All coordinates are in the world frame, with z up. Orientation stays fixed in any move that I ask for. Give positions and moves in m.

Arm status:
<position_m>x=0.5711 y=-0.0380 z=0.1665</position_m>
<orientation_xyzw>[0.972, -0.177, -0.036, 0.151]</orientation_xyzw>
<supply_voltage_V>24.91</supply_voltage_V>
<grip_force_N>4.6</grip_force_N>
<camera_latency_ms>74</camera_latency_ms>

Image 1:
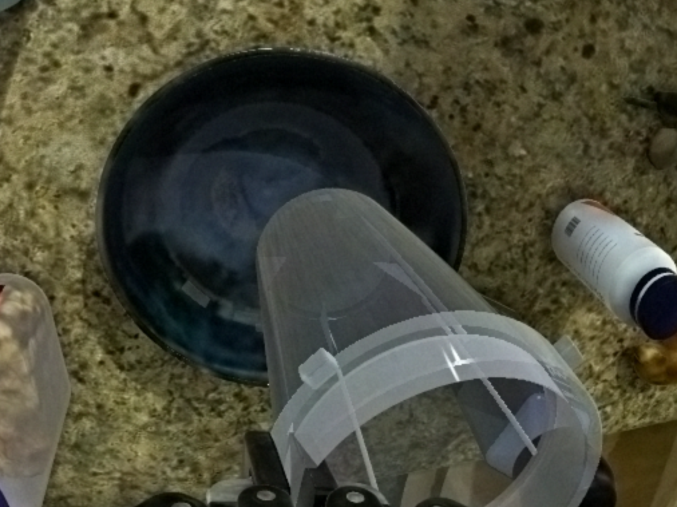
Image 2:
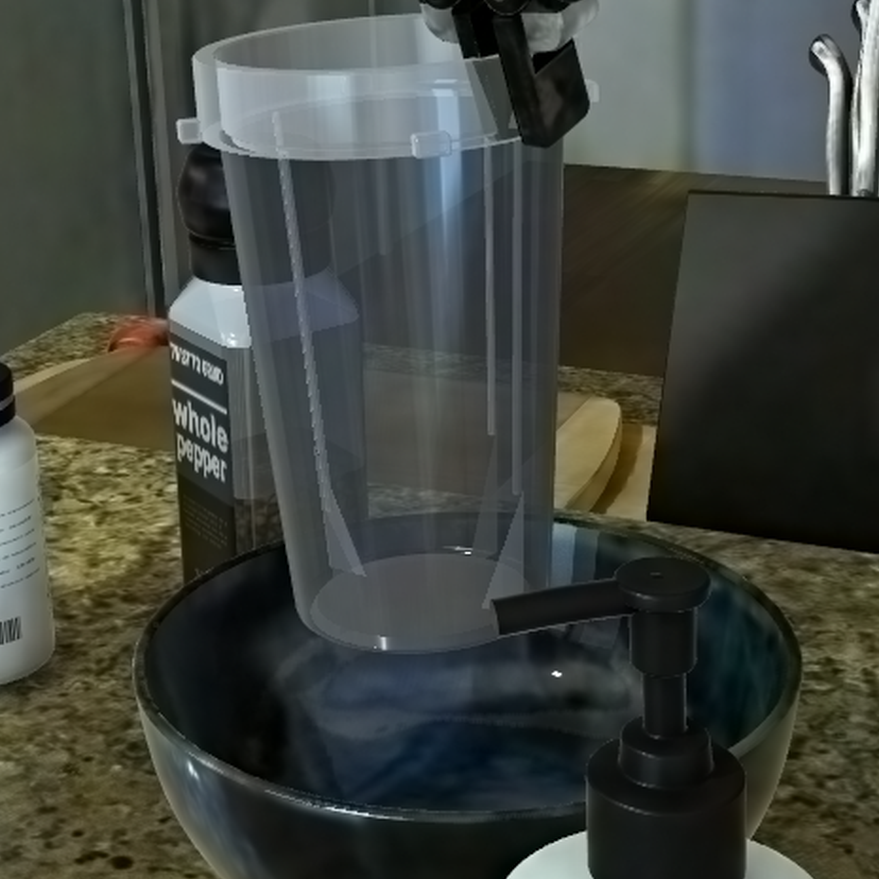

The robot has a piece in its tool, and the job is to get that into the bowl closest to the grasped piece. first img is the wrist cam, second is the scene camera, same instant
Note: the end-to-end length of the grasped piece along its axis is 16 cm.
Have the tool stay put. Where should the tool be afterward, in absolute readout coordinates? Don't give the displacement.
x=0.5711 y=-0.0380 z=0.1665

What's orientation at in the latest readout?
[0.972, -0.177, -0.036, 0.151]
